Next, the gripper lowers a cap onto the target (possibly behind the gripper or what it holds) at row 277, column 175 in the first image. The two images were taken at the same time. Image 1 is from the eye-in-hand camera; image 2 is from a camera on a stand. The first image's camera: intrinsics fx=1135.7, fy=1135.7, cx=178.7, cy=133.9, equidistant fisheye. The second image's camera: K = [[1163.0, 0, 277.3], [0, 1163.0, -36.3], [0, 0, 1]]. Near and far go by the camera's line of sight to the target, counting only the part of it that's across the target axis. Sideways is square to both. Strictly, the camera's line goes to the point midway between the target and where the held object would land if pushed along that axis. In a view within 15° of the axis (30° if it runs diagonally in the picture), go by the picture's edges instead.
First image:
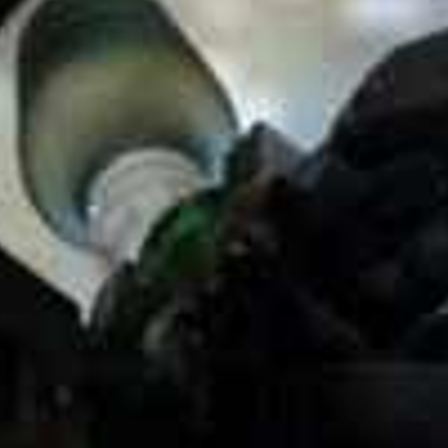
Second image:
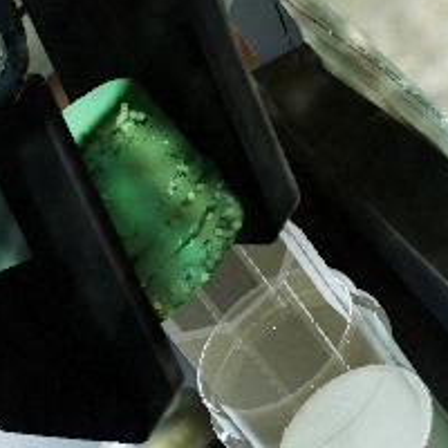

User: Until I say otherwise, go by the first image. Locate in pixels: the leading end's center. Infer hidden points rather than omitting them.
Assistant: [220, 256]

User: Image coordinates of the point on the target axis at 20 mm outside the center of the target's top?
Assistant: [196, 334]

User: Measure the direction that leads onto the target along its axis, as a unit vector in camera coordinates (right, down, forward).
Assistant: [-0.14, -0.28, 0.95]

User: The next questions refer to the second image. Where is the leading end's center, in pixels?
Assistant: [157, 279]

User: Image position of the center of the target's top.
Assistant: [226, 273]

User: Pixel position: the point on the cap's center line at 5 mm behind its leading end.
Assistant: [128, 246]

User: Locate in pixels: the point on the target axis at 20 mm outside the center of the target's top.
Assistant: [134, 153]

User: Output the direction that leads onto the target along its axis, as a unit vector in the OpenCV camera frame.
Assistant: [0.51, 0.78, 0.37]

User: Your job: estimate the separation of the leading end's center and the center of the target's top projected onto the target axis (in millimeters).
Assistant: 9 mm

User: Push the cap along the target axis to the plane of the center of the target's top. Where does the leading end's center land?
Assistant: [199, 332]

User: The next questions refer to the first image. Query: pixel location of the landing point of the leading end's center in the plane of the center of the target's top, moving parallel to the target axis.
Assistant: [210, 234]

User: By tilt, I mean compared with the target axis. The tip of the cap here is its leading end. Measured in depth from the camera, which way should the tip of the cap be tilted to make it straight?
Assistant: Away from the camera

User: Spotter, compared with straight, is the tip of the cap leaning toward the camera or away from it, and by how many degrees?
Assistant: Toward the camera, 13°

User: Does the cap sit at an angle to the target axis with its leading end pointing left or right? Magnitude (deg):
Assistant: 0°

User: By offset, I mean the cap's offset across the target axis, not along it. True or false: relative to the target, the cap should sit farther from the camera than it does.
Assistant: True

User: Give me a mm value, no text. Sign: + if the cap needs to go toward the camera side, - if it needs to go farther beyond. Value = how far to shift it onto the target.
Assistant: -5
